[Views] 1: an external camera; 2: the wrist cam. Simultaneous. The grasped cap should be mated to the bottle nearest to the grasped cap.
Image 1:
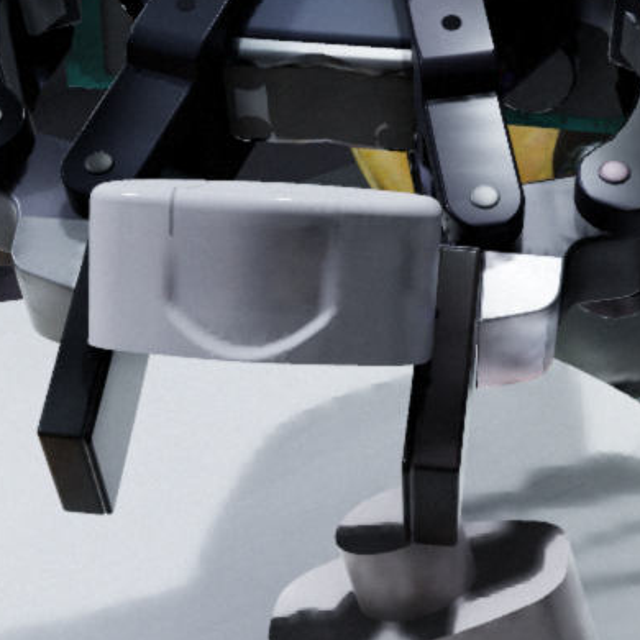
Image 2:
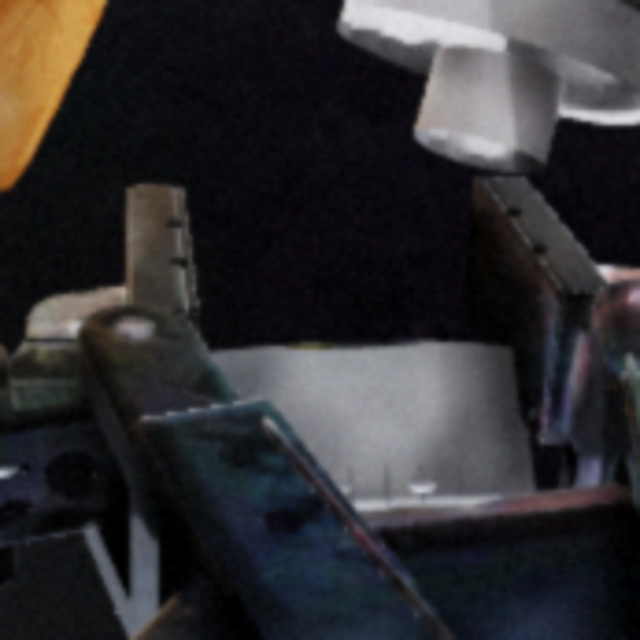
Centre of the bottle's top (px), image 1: (394, 518)
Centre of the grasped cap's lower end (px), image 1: (263, 347)
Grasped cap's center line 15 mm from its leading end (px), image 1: (267, 236)
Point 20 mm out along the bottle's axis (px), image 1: (352, 398)
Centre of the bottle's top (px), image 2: (478, 152)
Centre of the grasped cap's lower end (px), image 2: (341, 372)
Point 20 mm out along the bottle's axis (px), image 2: (436, 298)
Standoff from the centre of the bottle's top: 32.6 mm
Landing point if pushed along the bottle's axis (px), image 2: (413, 140)
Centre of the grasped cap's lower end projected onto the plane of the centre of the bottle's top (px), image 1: (337, 548)

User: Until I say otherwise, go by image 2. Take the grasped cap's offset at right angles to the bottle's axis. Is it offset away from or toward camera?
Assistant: Away

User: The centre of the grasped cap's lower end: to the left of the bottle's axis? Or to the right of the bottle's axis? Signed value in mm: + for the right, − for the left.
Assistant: -8.9

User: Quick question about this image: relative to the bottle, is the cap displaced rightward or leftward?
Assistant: It's displaced leftward.

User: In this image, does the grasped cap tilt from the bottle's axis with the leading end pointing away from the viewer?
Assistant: Yes

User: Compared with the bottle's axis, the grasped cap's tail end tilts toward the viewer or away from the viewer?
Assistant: Toward

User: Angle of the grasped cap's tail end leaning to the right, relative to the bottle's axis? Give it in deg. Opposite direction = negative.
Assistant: 20.6

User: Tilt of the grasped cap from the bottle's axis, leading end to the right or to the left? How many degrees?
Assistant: 20.6 deg left

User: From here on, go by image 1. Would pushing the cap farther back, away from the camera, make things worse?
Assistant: No

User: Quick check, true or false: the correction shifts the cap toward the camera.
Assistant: False

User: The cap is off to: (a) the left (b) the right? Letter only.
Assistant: a

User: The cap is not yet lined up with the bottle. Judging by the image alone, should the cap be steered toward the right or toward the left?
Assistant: Toward the right

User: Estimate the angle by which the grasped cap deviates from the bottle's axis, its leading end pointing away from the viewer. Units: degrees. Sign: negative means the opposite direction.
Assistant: -13.4

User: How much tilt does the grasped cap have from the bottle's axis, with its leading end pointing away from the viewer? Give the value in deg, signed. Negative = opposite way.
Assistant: -13.4
